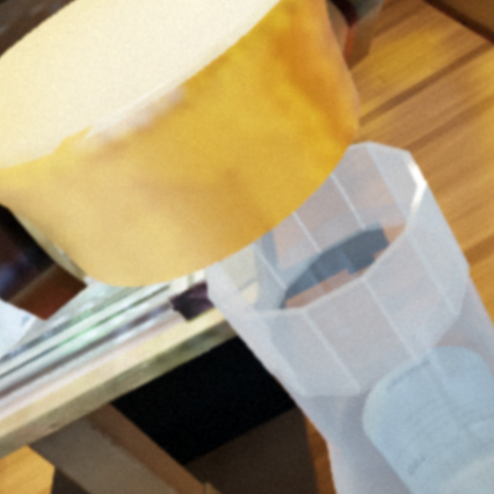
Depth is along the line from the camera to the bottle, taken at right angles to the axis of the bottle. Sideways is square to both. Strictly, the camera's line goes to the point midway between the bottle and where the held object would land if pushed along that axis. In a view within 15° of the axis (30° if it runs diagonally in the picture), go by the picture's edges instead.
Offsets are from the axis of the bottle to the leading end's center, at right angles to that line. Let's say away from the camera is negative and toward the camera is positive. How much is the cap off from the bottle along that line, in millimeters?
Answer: +8 mm

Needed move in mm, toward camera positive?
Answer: -8 mm

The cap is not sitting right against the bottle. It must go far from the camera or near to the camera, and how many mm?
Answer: Far from the camera, by 8 mm.

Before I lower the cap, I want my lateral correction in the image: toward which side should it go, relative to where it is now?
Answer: The right.

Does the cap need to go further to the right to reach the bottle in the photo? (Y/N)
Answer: Y

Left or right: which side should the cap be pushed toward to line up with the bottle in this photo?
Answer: right
